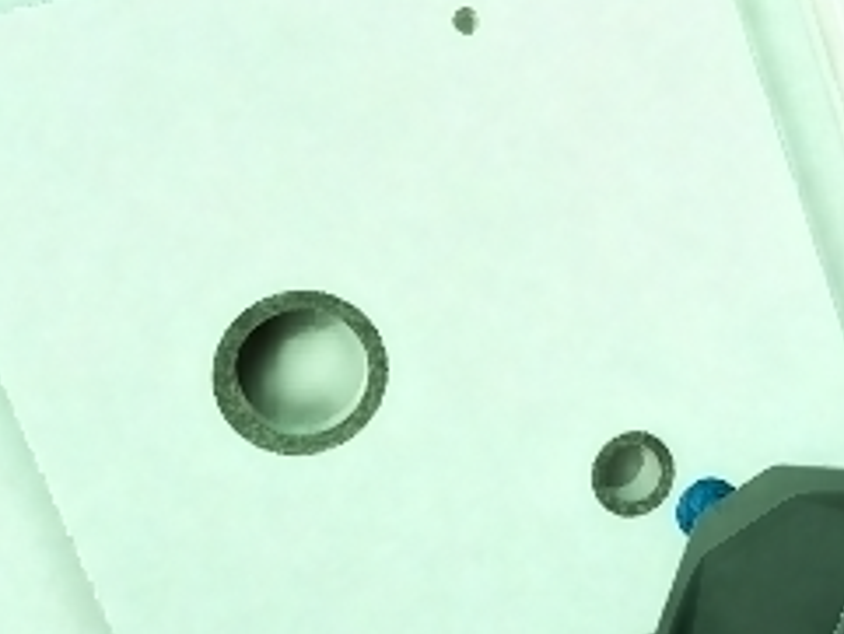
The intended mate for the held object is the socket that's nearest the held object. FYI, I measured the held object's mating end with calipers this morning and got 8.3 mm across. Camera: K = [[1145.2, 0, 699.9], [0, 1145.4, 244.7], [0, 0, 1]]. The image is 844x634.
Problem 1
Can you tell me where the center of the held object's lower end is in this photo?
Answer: (706, 508)
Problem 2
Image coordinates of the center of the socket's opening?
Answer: (633, 474)
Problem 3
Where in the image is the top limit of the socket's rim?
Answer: (633, 444)
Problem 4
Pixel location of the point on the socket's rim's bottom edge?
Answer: (633, 504)
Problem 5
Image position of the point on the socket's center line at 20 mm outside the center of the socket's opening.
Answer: (675, 508)
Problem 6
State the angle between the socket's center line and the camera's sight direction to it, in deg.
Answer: 20°
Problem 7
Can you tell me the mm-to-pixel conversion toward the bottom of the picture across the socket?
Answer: 6.7
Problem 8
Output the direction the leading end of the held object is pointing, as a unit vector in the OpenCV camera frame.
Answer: [-0.32, -0.05, 0.95]
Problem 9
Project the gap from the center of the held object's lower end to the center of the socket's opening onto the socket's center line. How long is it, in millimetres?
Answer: 29.1 mm
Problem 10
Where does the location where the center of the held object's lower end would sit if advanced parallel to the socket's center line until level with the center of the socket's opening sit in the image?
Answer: (640, 459)
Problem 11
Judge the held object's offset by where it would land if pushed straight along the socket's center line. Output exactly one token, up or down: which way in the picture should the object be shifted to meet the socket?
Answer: down
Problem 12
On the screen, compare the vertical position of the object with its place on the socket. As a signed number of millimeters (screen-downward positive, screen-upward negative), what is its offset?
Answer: -2.1 mm
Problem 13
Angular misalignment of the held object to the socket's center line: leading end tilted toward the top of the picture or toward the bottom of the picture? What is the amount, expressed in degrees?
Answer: Can't tell exactly from this view: somewhere between 12° up and 29° down. I'd look again from closer, or from another side.
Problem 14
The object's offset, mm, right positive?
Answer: 1.1 mm
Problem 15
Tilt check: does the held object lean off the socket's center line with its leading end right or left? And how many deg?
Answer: Can't tell exactly from this view: probably between 30° left and 12° right. A closer look or another angle would help.
